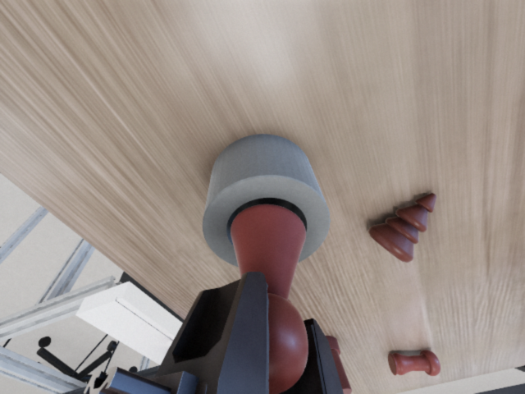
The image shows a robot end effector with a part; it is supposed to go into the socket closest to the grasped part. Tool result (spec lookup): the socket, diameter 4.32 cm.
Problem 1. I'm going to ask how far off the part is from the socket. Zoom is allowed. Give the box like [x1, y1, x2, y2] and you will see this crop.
[170, 140, 330, 300]
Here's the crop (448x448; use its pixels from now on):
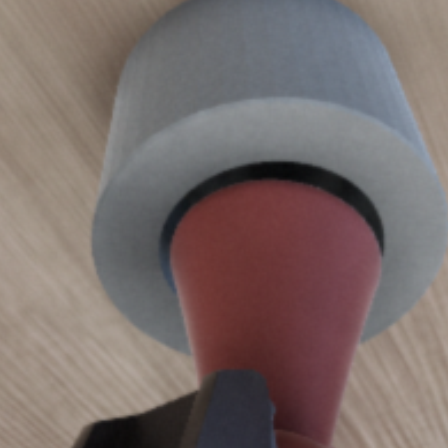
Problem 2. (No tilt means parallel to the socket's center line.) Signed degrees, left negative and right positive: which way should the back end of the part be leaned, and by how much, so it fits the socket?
+8°
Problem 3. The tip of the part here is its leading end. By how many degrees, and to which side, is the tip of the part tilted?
8° to the right
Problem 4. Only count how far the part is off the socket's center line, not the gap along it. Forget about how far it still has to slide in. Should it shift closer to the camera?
No
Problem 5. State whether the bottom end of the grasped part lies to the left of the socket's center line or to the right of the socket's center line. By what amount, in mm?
Right, 0.6 mm
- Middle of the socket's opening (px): [272, 252]
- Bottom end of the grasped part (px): [275, 255]
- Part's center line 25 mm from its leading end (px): [266, 366]
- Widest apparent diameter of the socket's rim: 226 px
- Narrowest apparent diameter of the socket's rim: 167 px
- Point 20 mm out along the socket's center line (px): [280, 333]
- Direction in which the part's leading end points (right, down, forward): [0.07, -0.61, 0.79]
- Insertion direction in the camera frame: [-0.06, -0.59, 0.81]
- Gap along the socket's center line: 3.2 mm
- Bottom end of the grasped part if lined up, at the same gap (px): [273, 264]
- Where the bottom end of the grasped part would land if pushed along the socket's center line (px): [274, 243]
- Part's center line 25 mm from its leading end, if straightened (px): [286, 363]
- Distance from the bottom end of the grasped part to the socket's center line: 2.4 mm
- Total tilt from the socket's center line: 8°
